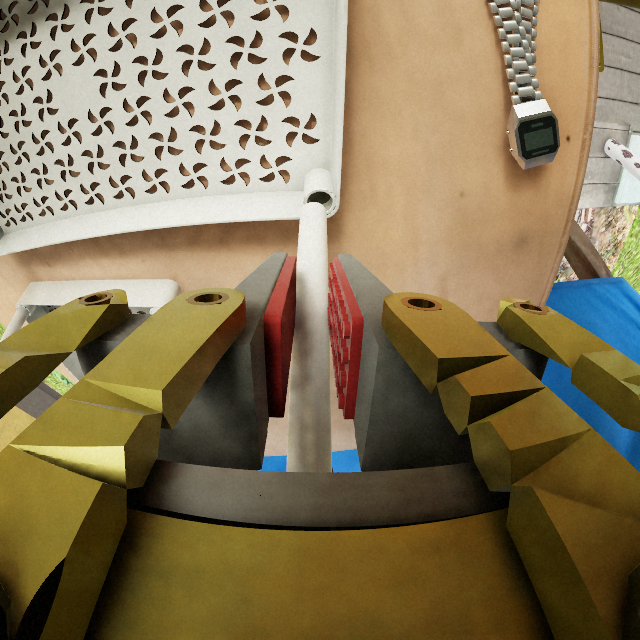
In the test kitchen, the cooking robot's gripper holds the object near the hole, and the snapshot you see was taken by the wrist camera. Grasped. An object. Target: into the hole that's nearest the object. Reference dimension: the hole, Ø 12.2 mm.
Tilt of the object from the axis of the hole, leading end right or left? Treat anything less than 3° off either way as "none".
none

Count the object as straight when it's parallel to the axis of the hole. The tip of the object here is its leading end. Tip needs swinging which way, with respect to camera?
Away from the camera.

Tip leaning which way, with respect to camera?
Toward the camera.

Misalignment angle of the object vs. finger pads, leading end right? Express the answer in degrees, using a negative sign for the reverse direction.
0

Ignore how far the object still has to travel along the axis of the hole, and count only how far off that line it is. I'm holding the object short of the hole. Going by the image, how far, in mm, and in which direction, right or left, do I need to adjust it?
3.2 mm, right

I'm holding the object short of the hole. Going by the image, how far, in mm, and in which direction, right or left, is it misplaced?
3.2 mm, left

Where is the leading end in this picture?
(313, 212)

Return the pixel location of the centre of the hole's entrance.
(319, 202)

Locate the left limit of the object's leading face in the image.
(300, 212)

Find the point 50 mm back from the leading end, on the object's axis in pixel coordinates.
(311, 292)

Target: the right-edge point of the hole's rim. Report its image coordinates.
(332, 202)

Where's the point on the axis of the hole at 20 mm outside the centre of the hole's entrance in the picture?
(321, 225)

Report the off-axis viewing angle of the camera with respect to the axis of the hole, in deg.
30°

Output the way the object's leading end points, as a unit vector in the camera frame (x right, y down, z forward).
[0.00, -0.81, 0.59]

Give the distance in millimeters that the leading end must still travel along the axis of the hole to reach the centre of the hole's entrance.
8.5 mm

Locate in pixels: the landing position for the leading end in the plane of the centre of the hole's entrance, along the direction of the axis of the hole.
(313, 203)
